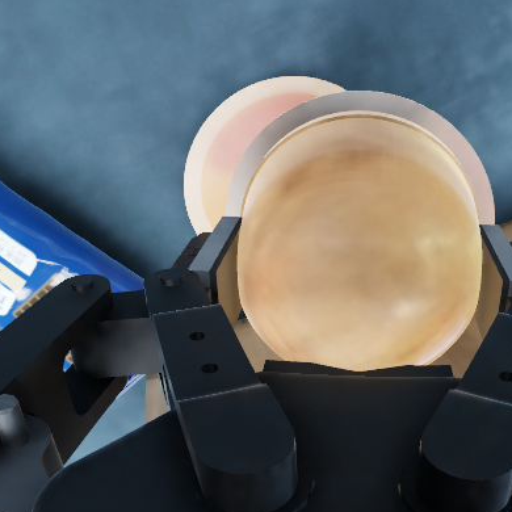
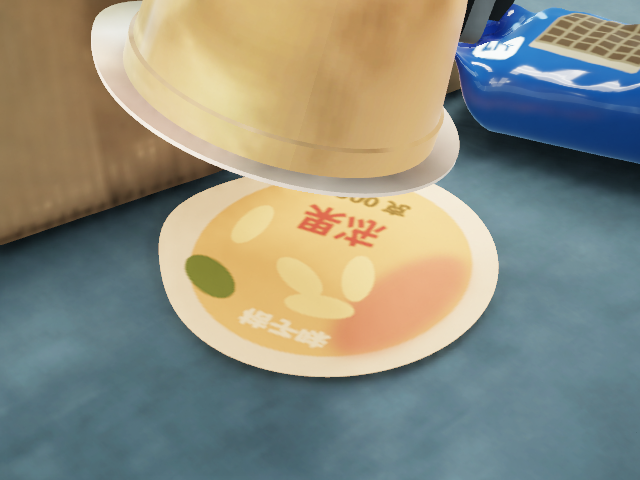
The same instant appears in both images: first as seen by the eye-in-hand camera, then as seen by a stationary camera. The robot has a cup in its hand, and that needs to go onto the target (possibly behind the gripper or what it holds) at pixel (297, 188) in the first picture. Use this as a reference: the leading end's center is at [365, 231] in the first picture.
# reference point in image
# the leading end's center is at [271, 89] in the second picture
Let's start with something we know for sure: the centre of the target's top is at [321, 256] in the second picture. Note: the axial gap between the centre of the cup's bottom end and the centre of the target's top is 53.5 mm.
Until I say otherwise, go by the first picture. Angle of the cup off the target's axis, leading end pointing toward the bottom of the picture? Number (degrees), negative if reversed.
-1
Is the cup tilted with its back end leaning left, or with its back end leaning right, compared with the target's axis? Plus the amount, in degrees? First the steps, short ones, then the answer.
Leading end at [365, 231]
50 mm back along its center line: [366, 309]
If it were straight, that would be at [432, 301]
The difference has a component of 62.7 px left
At about 3.87 px/mm, that's 62.7 / 3.87 = 16.2 mm
Its back end leans asin(16.2 / 50) = 19° that way, so its leading end points right
So: 19 degrees left
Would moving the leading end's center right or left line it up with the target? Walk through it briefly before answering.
Leading end at [365, 231], target at [297, 188]
Gap along the axis ≈ 53.5 mm
Pushed straight on, it lands at [323, 186]
Its miss has a component of 25.7 px right
Scale that way ≈ 2.39 px/mm
Offset = 25.7 / 2.39 = 10.8 mm
So: Left
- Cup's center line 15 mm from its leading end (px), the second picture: [289, 31]
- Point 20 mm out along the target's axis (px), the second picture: [319, 195]
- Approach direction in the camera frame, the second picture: [0.03, 0.78, 0.62]
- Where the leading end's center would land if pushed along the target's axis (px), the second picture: [282, 264]
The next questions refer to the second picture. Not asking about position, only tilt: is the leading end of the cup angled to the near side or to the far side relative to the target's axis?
Near side
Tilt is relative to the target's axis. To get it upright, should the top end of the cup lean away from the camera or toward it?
toward
